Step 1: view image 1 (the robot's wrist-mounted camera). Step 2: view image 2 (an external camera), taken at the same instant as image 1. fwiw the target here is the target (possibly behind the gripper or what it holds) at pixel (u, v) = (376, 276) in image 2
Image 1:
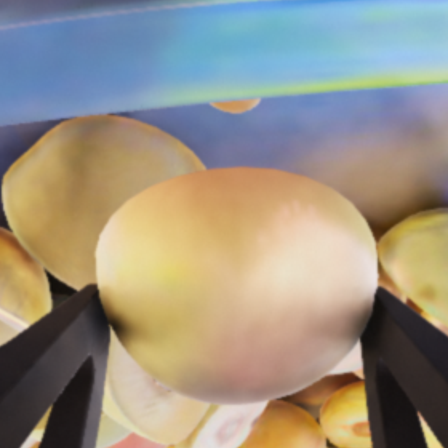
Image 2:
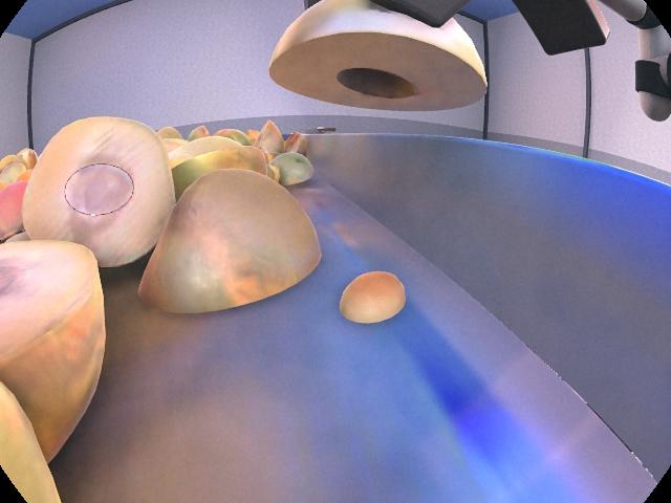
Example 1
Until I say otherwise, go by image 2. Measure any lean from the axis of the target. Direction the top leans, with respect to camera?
Away from the camera.
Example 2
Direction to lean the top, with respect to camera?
Toward the camera.
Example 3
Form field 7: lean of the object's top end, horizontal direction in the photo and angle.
Right, 3.0°
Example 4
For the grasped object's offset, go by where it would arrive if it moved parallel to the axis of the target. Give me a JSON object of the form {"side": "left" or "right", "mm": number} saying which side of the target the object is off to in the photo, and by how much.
{"side": "left", "mm": 2}
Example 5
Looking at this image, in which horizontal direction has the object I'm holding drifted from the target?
To the left.
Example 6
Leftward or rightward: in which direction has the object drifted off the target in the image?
Leftward
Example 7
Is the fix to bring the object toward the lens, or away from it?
Toward the lens, 5 mm.
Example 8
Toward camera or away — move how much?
5 mm toward the camera.
